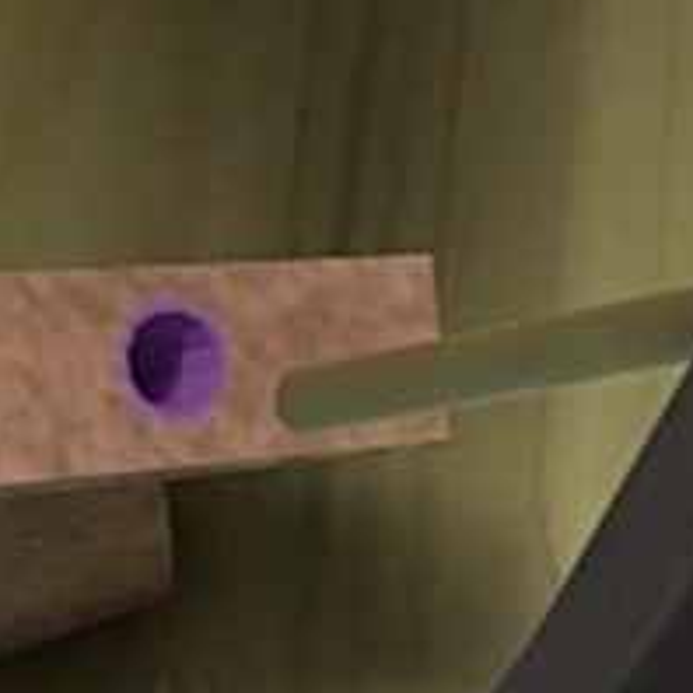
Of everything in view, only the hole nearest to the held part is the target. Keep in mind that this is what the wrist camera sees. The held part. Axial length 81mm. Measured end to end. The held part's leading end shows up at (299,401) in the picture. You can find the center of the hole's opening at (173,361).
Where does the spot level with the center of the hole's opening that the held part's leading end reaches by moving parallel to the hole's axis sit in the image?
(188,419)
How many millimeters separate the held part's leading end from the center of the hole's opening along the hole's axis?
13.9 mm
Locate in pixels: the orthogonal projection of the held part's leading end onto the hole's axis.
(284,340)
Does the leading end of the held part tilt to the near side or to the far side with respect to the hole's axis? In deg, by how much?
near side, 9°
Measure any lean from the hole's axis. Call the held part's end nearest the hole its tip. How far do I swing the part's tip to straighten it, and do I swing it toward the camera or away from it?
9°, away from the camera
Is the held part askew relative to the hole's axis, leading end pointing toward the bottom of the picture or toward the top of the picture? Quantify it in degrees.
down, 1°
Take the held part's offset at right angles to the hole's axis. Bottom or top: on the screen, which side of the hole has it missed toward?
bottom
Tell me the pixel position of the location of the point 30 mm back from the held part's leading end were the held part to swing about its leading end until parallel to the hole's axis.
(589,355)
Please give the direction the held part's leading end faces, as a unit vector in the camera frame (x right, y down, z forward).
[-0.78, 0.18, 0.60]
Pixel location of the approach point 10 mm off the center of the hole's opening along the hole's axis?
(252,346)
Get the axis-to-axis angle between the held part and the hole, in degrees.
9°
